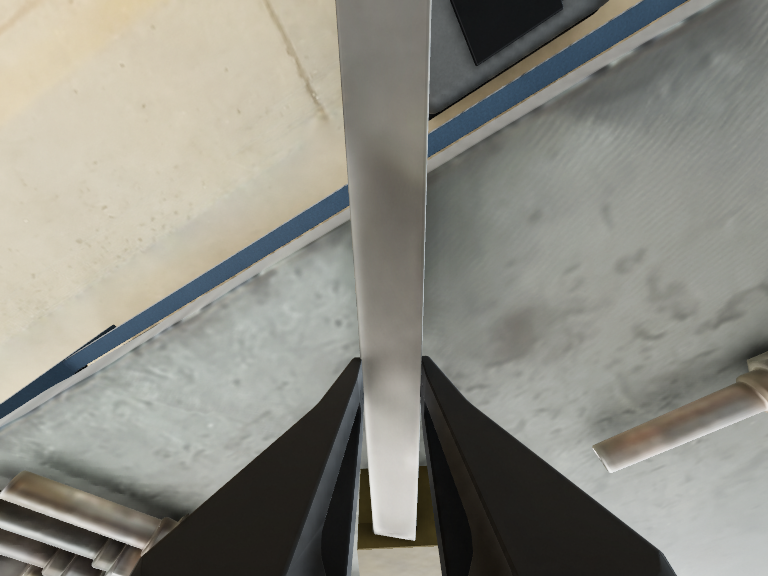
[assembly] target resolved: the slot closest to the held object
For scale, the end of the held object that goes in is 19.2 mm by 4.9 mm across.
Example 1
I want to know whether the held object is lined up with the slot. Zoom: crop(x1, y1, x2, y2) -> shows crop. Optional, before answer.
crop(320, 396, 500, 576)
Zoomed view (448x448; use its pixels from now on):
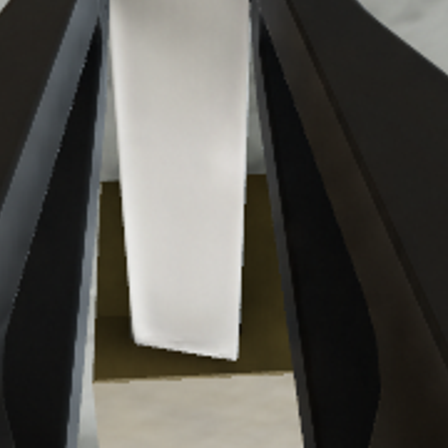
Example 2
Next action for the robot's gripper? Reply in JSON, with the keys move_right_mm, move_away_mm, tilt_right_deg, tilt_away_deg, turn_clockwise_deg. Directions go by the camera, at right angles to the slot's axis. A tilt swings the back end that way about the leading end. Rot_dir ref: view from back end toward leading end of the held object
{"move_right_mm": -0.1, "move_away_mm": 3.5, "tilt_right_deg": 0, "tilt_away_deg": 0, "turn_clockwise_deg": -11}
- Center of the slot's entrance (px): (185, 318)
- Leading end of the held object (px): (186, 338)
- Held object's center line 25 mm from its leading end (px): (184, 251)
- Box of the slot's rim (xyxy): [130, 297, 242, 340]
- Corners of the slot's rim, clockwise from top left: (130, 302), (238, 297), (242, 334), (130, 340)
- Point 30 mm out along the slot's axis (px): (183, 214)
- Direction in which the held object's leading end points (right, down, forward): [0.03, 0.91, 0.41]
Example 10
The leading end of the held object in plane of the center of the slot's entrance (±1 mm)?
Yes
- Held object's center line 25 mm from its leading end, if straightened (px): (185, 252)
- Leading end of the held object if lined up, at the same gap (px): (185, 318)
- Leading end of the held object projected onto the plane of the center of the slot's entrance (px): (186, 338)
